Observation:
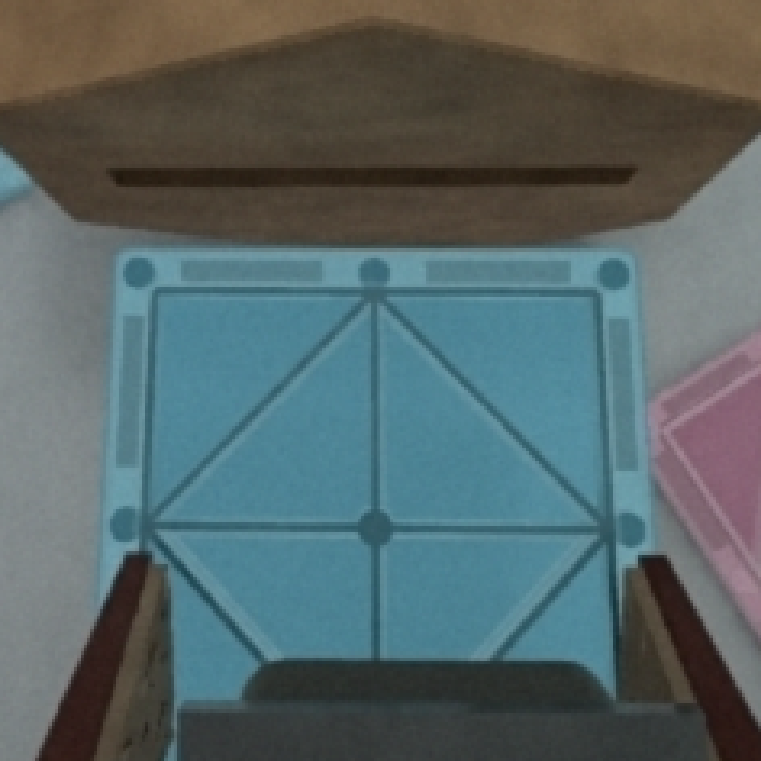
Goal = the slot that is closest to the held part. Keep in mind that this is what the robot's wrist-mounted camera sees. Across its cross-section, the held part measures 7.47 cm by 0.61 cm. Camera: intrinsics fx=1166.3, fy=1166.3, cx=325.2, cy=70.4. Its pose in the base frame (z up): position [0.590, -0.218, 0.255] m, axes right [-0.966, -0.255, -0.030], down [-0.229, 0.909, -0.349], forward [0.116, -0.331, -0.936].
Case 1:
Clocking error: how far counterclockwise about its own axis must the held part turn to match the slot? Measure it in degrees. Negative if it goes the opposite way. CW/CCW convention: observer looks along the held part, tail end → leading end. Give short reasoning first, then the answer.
Across its leading end, its midline runs from (122, 249) to (629, 250)
Matched to the slot, that would run from (122, 249) to (629, 250)
So it's rolled about 0°
Final answer: 0
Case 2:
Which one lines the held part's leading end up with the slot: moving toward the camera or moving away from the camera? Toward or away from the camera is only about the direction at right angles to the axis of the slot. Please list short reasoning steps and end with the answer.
Leading end at (374, 250), slot at (370, 177)
Gap along the axis ≈ 12.3 mm
Pushed straight in, it lands at (373, 167)
Its miss has a component of 9.2 px toward the camera
Scale that way ≈ 1.78 px/mm
Offset = 9.2 / 1.78 = 5.2 mm
Final answer: Away
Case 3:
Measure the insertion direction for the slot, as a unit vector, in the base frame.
[0.25, -0.97, 0.00]
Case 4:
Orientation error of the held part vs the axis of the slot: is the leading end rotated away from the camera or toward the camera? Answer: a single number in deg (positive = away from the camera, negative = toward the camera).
-5
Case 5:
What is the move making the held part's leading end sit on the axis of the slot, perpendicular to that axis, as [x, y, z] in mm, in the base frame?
[0.4, 0.1, -5.2]
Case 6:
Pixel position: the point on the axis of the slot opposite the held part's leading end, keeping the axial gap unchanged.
(371, 257)
